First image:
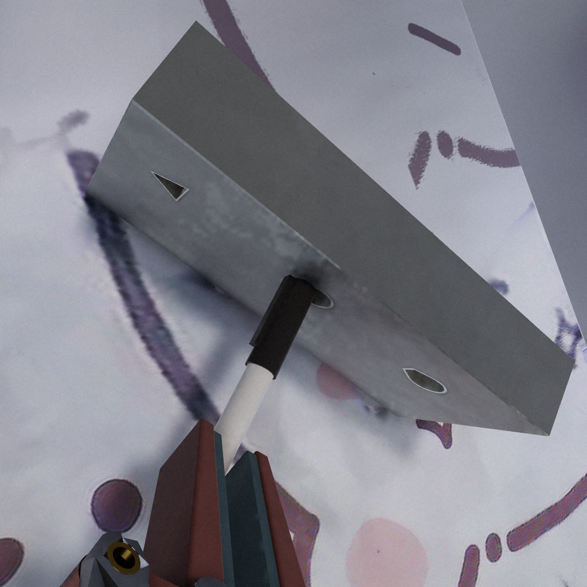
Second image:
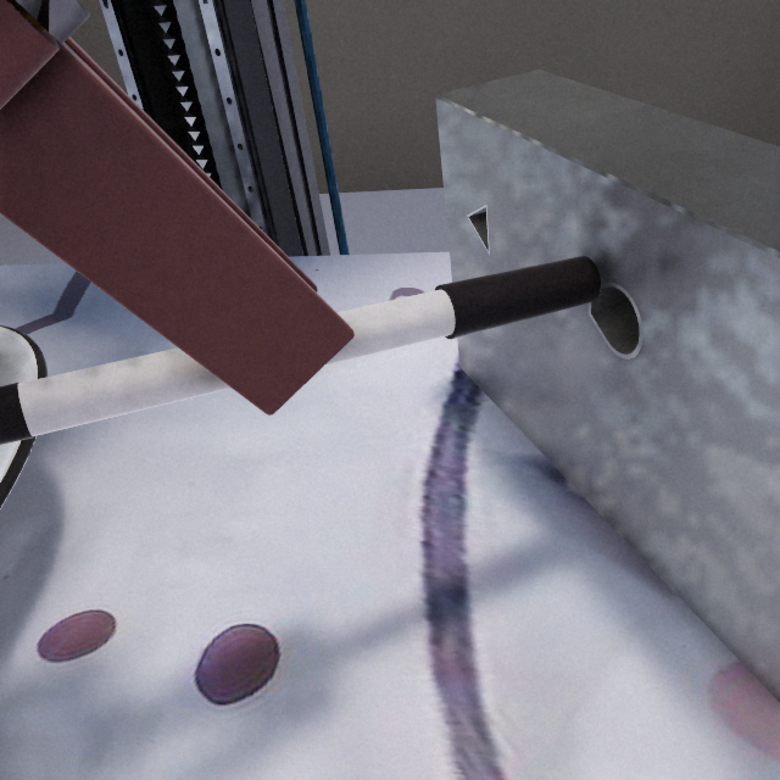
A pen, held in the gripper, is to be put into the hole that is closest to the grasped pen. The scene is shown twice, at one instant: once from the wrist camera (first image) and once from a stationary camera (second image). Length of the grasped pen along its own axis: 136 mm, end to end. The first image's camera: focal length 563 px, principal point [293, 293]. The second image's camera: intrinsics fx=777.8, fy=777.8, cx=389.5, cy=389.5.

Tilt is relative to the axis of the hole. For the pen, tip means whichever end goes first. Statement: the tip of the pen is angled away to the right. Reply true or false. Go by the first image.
false
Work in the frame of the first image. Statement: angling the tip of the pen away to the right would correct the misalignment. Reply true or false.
true
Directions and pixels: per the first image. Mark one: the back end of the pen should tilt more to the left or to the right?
left
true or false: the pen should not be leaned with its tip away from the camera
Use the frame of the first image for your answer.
true
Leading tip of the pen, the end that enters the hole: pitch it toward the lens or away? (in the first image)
Toward the lens
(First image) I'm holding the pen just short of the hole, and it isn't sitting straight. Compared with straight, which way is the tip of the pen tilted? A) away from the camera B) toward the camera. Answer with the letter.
A
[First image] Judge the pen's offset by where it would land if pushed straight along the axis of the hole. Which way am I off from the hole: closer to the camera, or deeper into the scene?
Closer to the camera.
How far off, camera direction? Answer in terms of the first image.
9 mm too close to the camera.
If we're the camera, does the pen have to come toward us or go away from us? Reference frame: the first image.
away from us
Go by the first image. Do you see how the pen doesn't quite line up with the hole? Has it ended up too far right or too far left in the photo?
It's ended up too far left.
